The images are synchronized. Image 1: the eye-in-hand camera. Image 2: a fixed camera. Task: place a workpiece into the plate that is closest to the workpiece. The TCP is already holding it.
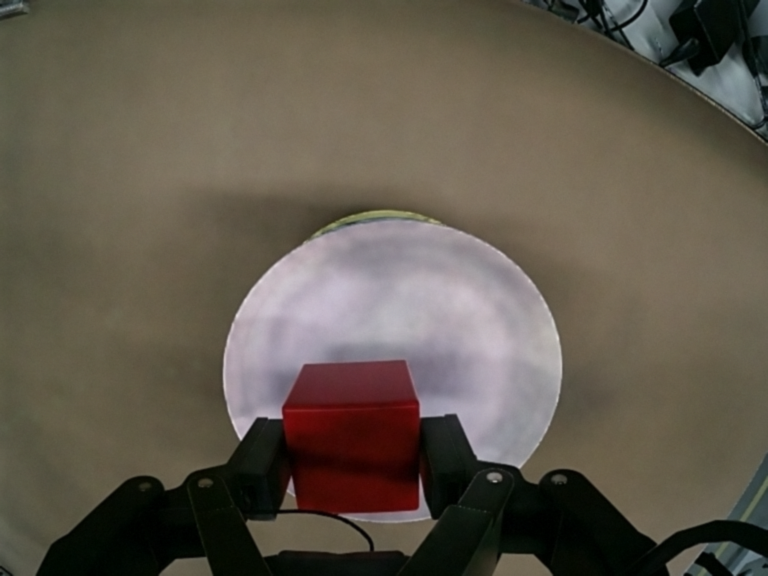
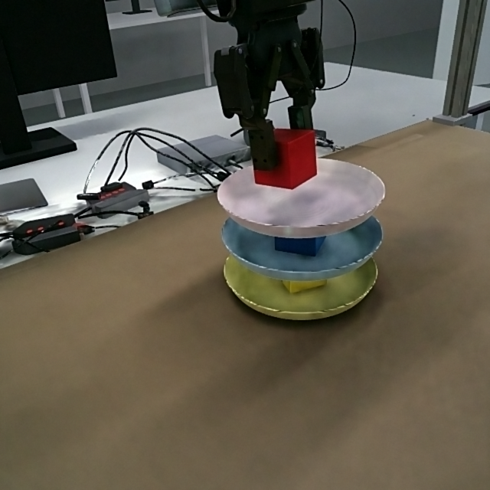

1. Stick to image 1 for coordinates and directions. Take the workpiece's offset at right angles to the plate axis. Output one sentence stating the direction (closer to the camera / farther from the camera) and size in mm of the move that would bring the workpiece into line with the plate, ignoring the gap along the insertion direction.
Move it 3.8 mm farther from the camera.
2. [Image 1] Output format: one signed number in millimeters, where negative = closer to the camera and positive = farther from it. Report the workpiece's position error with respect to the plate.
-3.8
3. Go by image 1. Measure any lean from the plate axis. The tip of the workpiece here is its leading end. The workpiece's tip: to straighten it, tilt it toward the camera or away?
Toward, by 6°.
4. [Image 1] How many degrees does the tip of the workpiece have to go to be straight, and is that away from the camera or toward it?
6°, toward the camera
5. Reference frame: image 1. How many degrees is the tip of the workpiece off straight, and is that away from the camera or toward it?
6°, away from the camera
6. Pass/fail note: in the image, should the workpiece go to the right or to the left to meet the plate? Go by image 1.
To the right
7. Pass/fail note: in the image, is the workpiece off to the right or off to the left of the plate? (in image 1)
Off to the left
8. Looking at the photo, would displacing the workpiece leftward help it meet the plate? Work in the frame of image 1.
No
